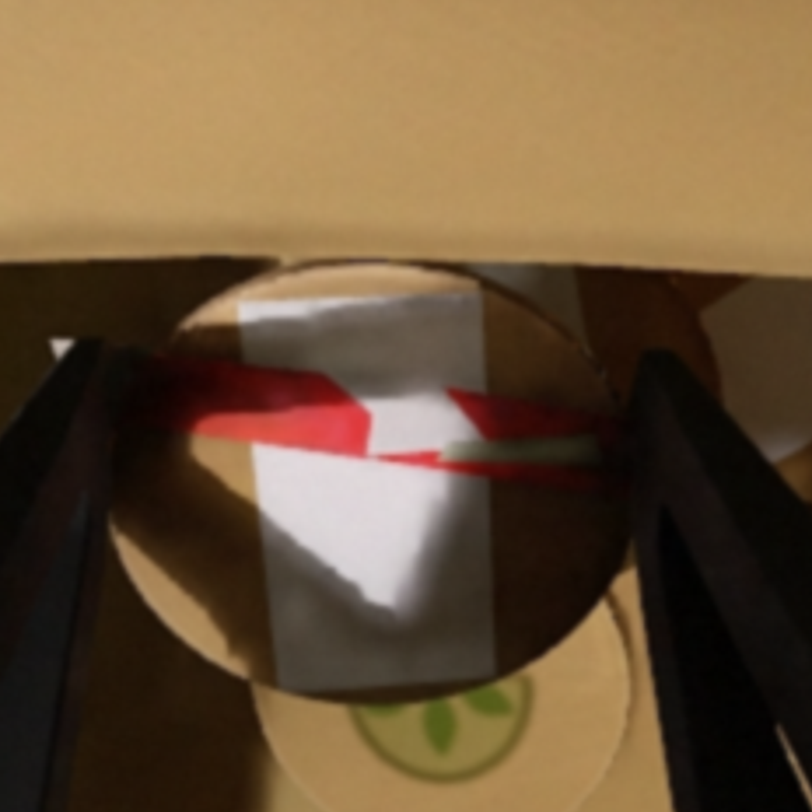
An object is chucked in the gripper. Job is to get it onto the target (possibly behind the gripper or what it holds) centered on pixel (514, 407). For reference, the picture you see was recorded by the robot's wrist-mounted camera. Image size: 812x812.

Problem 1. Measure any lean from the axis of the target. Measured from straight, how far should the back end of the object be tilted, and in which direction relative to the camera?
13°, toward the camera
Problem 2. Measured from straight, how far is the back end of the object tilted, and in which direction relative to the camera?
13°, away from the camera
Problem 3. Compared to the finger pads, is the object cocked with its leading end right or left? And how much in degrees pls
Can't tell exactly from this view: somewhere between 26° left and 12° right. A closer look or another angle would help.
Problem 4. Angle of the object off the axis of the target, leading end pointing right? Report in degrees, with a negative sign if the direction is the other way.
-6
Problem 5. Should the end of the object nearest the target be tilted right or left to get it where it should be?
right
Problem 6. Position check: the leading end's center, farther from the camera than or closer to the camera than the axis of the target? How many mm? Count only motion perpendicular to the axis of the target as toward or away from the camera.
5.4 mm closer
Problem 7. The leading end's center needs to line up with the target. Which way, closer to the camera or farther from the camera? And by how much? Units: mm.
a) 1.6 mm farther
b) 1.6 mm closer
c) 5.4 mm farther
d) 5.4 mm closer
c
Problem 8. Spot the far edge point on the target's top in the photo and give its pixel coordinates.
(504, 600)
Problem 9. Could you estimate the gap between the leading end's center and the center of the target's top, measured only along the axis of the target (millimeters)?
41.1
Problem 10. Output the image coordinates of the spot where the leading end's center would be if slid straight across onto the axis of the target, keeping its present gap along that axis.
(527, 552)
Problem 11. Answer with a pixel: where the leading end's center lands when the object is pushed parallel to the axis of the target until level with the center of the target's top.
(395, 361)
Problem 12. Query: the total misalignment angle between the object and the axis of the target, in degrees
14
